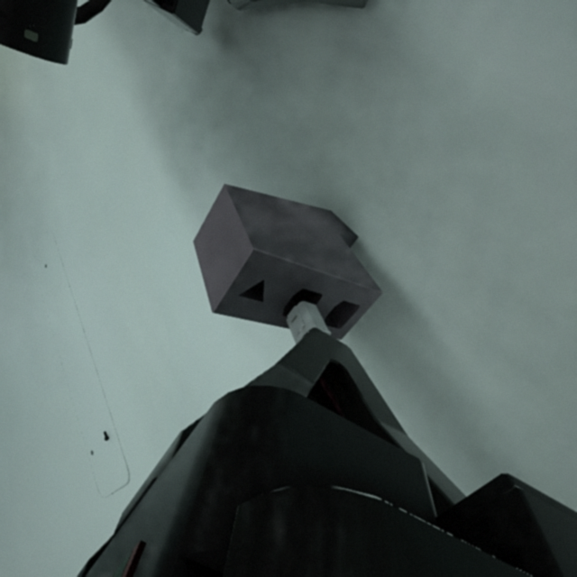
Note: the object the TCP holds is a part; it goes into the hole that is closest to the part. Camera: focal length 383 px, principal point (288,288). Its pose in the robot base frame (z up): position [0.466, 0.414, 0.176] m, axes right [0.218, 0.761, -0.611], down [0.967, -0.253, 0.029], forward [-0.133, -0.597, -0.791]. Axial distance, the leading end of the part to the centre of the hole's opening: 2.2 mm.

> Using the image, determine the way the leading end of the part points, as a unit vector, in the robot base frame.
[-0.77, -0.49, -0.41]
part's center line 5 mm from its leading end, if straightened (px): (305,323)
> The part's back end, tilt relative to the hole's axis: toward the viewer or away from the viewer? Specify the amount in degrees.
3° toward
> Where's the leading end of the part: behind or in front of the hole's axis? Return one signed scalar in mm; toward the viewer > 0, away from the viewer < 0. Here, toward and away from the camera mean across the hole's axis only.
-1
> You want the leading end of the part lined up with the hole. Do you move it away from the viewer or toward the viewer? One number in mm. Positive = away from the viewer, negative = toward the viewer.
-1
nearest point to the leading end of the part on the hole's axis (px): (303,308)
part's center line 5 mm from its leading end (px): (304,323)
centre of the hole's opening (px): (301,304)
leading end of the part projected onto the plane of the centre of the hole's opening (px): (298,309)
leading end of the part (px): (300,313)
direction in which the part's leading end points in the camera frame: [-0.29, -0.63, 0.72]
